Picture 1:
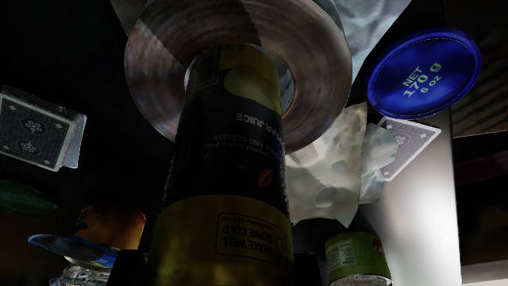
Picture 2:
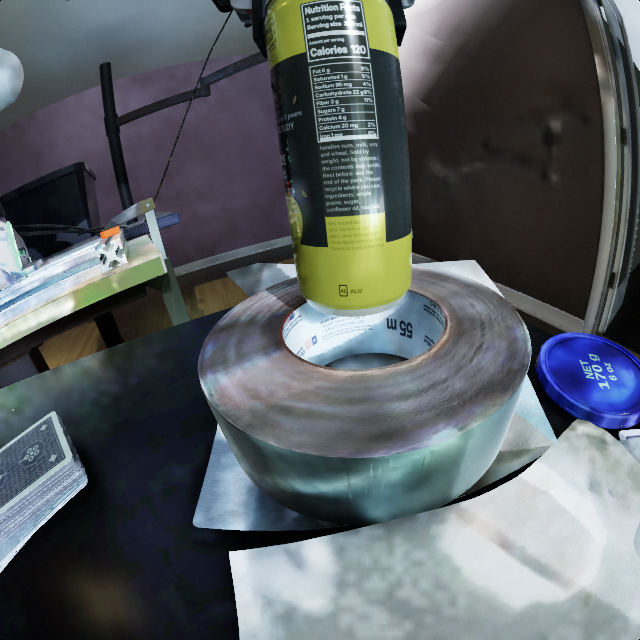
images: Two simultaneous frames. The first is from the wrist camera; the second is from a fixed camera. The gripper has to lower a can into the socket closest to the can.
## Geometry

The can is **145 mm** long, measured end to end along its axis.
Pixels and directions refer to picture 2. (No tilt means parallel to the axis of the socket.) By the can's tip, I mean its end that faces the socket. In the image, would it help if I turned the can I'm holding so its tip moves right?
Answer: Yes

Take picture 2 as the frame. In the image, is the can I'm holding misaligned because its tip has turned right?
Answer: No

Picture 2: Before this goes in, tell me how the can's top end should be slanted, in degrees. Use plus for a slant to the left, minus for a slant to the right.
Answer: +2°

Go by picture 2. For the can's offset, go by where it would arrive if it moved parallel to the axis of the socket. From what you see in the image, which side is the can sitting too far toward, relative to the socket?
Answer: The left

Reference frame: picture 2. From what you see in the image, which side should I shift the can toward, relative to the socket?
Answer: The right

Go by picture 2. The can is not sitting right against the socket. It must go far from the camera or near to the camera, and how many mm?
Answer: Near to the camera, by 16.7 mm.
